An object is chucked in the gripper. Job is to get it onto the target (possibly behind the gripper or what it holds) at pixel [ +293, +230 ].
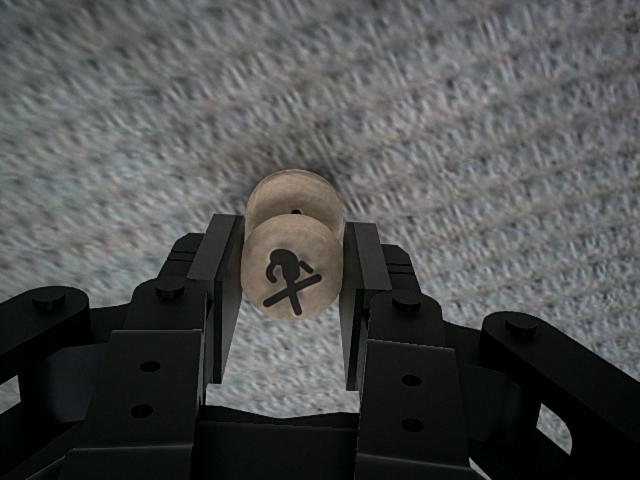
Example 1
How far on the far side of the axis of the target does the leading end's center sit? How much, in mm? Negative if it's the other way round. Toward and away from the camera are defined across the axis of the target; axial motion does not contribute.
0

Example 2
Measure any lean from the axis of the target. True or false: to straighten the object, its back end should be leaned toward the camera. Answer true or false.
false

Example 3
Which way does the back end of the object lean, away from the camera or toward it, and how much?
Toward the camera, 18 degrees.

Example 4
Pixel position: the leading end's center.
(293, 258)

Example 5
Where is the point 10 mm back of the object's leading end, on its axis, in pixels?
(291, 276)

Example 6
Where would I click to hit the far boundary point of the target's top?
(291, 264)

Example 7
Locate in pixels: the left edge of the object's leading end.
(243, 254)

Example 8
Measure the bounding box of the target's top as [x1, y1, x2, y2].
[247, 192, 340, 264]

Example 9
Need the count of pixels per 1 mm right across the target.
4.0

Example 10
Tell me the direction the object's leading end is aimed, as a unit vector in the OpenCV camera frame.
[-0.01, -0.38, 0.92]

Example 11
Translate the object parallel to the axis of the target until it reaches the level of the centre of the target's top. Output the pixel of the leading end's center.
(295, 231)

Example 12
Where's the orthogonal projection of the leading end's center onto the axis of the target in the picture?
(291, 257)

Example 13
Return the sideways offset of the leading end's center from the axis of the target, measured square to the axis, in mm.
1 mm
